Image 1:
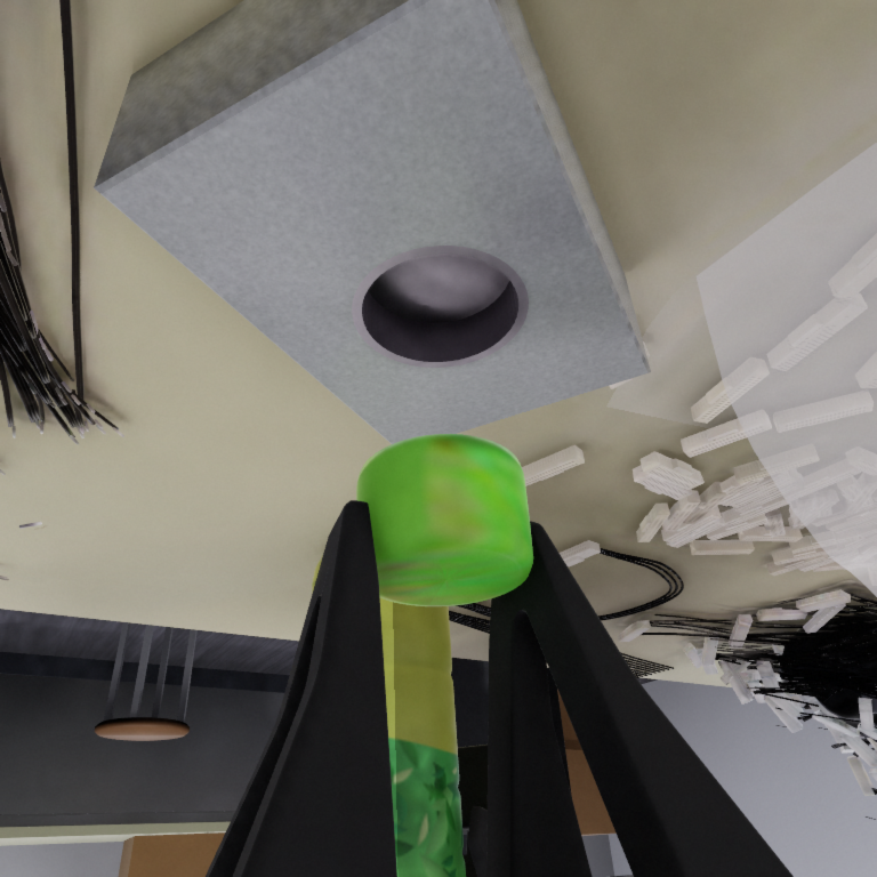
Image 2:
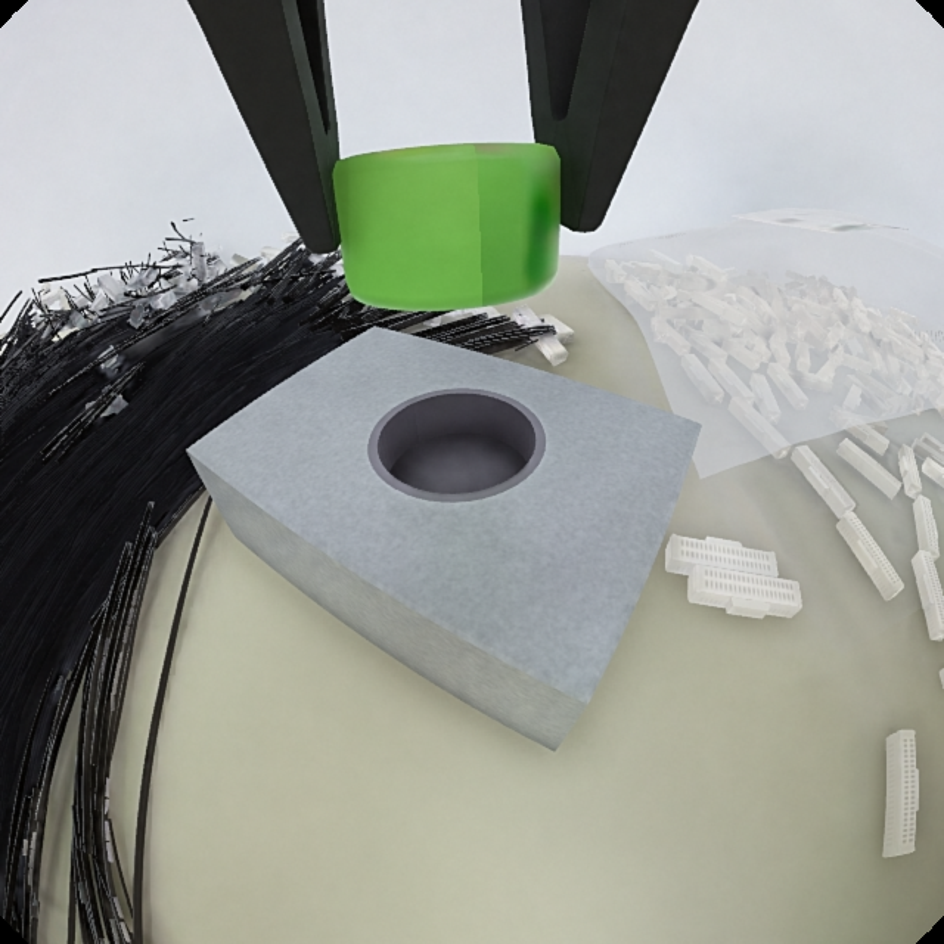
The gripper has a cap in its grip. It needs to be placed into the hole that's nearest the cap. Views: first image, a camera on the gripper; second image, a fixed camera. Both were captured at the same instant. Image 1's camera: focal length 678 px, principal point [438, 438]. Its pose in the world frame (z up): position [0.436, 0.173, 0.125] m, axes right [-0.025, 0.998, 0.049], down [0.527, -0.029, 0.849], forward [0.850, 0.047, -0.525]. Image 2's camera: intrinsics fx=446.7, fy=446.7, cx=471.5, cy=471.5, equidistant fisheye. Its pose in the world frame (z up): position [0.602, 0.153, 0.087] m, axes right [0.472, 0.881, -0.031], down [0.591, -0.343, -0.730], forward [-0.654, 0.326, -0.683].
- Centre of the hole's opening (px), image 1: [440, 313]
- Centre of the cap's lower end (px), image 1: [440, 479]
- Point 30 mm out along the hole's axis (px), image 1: [449, 440]
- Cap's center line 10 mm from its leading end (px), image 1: [443, 529]
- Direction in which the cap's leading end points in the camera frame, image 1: [-0.05, -0.83, 0.55]
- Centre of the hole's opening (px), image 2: [456, 436]
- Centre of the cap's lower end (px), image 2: [452, 275]
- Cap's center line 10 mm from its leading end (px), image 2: [448, 208]
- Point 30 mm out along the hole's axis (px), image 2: [446, 291]
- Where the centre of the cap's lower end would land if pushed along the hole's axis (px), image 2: [462, 456]
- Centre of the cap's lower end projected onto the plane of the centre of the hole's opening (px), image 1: [431, 333]

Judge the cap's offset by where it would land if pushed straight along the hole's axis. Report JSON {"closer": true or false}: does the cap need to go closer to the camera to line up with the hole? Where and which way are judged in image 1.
{"closer": true}

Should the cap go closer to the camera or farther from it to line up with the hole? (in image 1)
Closer

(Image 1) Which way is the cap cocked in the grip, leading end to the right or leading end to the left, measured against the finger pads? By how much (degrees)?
0°

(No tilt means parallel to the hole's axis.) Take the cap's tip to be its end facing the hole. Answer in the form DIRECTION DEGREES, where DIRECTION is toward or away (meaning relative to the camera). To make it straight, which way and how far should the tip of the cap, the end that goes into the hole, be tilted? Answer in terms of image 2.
away 2

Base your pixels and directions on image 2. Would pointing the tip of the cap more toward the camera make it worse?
Yes
